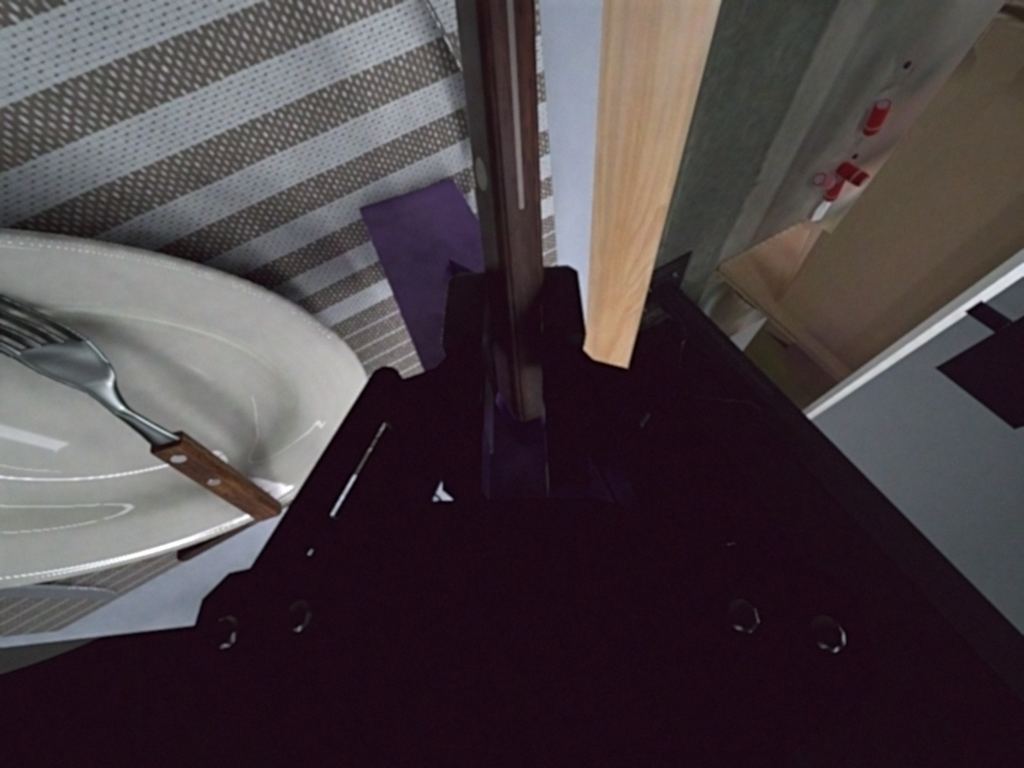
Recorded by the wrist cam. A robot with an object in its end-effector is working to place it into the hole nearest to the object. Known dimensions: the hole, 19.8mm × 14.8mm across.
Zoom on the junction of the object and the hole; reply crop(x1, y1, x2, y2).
crop(350, 210, 670, 530)
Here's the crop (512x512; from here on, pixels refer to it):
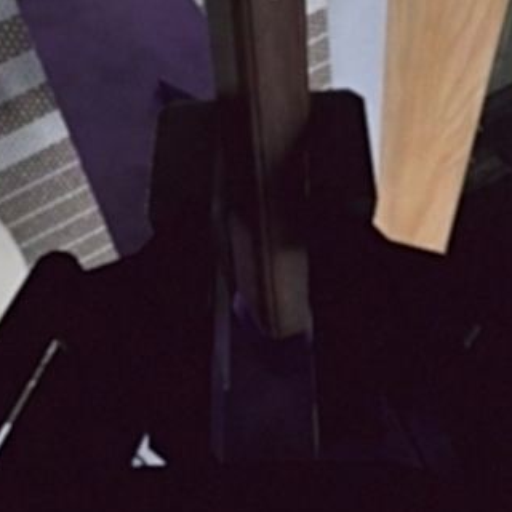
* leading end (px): (276, 316)
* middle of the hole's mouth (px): (285, 320)
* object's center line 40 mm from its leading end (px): (261, 97)
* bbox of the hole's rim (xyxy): [233, 269, 339, 376]
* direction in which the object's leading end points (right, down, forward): [0.07, 0.78, 0.62]
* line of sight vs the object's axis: 48°
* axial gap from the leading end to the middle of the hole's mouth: 0.3 cm
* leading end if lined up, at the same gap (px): (285, 314)
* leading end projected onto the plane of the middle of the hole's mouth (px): (276, 322)

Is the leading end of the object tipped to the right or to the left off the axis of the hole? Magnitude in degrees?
right, 1°

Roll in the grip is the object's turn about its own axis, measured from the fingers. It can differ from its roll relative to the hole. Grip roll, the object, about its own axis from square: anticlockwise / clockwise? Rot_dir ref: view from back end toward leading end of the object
anticlockwise

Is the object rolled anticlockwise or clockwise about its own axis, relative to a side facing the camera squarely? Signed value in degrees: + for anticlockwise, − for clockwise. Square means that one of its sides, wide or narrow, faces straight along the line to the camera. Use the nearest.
21

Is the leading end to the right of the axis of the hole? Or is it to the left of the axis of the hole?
left

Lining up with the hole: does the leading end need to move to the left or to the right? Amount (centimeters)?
right, 0.2 cm

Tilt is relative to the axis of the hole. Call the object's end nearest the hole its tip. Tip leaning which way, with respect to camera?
Toward the camera.

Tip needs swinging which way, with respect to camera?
Away from the camera.
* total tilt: 22°
